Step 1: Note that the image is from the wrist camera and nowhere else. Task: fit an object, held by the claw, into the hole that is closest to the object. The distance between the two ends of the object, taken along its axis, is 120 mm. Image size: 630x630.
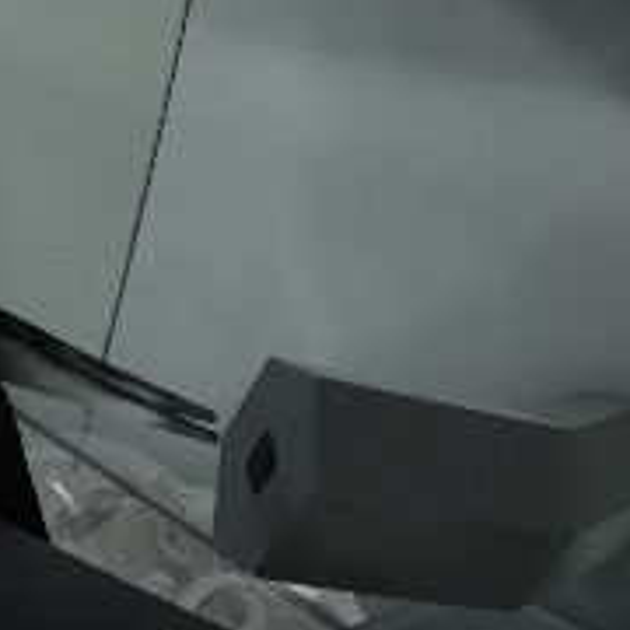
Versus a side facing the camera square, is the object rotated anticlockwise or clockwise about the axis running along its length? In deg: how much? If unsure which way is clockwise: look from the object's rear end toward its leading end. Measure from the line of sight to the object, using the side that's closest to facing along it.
Hard to tell from this view: probably between 41° clockwise and 4° clockwise. I'd look again from closer, or from another side.

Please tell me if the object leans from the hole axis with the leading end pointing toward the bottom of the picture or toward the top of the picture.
Down

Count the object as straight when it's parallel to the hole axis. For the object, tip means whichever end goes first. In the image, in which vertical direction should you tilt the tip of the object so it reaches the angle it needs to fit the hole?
Up

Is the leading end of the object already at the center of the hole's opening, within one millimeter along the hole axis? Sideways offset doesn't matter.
No
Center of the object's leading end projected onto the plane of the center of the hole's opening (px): (261, 438)

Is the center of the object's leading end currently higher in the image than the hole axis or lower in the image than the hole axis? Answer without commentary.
Higher

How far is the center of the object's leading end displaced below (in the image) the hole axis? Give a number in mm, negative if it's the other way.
-3.6
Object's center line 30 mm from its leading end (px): (30, 358)
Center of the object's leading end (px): (216, 428)
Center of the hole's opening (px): (261, 463)
